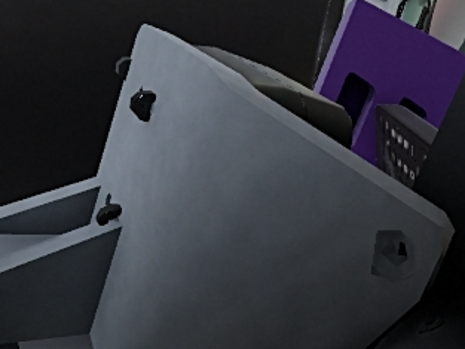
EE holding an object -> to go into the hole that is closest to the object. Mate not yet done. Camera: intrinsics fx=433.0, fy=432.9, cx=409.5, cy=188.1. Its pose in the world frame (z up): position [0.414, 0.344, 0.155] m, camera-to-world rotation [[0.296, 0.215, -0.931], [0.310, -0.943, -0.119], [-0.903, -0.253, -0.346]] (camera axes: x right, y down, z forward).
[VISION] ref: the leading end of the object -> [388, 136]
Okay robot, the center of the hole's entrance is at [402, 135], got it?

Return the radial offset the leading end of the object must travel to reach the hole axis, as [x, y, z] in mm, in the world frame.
[0.2, 2.3, -10.2]
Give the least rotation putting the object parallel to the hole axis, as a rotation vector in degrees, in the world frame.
[-1, -10, 5]
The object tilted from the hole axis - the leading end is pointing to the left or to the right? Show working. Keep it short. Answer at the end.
Leading end at [388, 136]
30 mm back along its center line: [407, 152]
If it were straight, that would be at [400, 145]
The difference has a component of 7.1 px to the right
At about 1.71 px/mm, that's 7.1 / 1.71 = 4.2 mm
Its back end leans asin(4.2 / 30) = 8° that way, so its leading end points to the left
So: Left
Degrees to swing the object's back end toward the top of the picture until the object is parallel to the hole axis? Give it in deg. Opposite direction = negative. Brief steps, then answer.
Leading end at [388, 136]
30 mm back along its center line: [407, 152]
If it were straight, that would be at [400, 145]
The difference has a component of 7.7 px toward the bottom of the picture
At about 1.73 px/mm, that's 7.7 / 1.73 = 4.5 mm
Its back end leans asin(4.5 / 30) = 9° that way, so its leading end points toward the top of the picture
So: 9
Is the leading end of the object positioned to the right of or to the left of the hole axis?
Left
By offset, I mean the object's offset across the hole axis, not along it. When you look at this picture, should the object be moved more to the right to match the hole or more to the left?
right
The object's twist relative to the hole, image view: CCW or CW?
CCW
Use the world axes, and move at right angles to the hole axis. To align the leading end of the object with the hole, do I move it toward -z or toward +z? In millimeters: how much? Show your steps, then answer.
Move to the right ≈ 10.4 mm, along [0.03, 0.35, -0.94]
Move toward the bottom of the picture ≈ 1.4 mm, along [-0.08, -0.93, -0.35]
z: 10.4 × -0.94 + 1.4 × -0.35 = -10.3 mm
So: 10.3 mm -z
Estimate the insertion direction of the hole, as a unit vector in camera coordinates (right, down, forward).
[-0.27, -0.29, 0.92]
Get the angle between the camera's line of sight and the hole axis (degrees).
18
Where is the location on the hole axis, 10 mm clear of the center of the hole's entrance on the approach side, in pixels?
[406, 138]
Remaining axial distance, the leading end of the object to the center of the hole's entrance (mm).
Can't tell exactly from this far: roughly 2 to 31 mm. A closer look would help.
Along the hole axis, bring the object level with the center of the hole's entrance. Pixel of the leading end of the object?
[386, 134]
